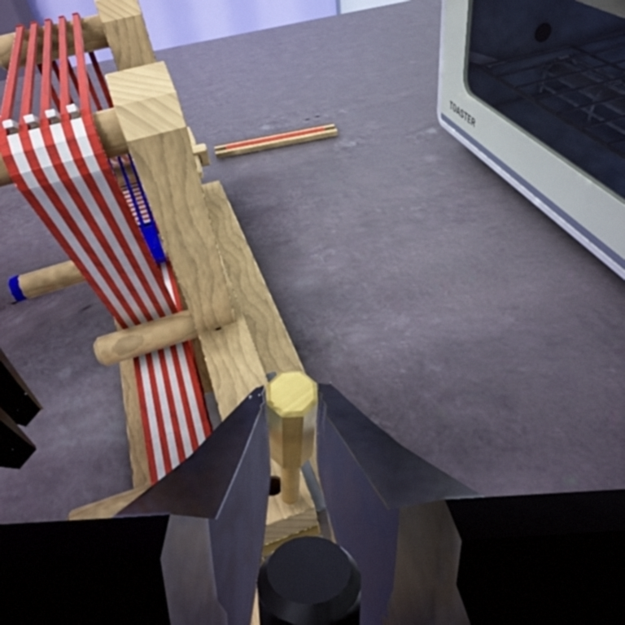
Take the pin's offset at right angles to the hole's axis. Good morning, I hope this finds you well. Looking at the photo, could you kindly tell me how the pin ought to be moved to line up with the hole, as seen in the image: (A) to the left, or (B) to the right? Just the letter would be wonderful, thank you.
A

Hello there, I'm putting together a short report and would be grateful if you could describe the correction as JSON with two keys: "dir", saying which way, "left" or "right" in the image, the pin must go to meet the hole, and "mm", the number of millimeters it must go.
{"dir": "left", "mm": 4.5}

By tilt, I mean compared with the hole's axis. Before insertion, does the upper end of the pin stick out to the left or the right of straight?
right

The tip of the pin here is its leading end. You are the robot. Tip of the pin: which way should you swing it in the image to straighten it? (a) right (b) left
a

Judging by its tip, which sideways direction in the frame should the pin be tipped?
Right

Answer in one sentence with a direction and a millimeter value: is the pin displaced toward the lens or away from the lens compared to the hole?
It is displaced 7.2 mm toward the lens.

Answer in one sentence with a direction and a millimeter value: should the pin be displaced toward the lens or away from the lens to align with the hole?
It should be displaced 7.2 mm away from the lens.

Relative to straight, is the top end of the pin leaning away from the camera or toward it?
It leans 14 degrees toward the camera.
